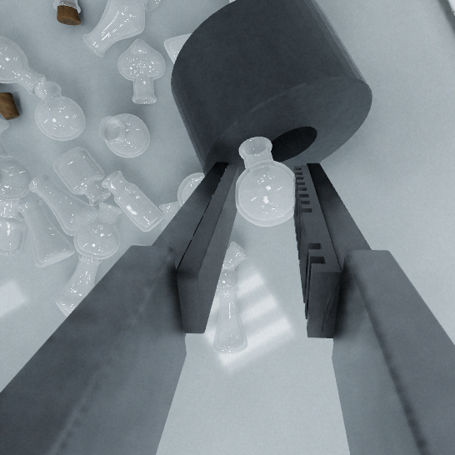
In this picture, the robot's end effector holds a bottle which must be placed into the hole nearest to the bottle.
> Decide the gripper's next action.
Swing the bottle's back end 8° to the right and 7° away from the viewer, pivoting on its leading end. Shift the bottle 9.7 mm to the right and 13.1 mm away from the viewer. Then push it straight in.
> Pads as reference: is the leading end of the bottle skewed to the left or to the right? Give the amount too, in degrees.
left, 15°
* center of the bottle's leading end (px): (254, 146)
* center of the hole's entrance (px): (289, 146)
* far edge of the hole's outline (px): (293, 157)
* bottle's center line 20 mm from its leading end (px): (270, 207)
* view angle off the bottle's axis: 57°
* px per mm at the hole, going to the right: 3.1
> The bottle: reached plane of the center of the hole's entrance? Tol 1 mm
yes
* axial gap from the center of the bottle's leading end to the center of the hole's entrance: 0.9 mm
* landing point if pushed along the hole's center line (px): (253, 143)
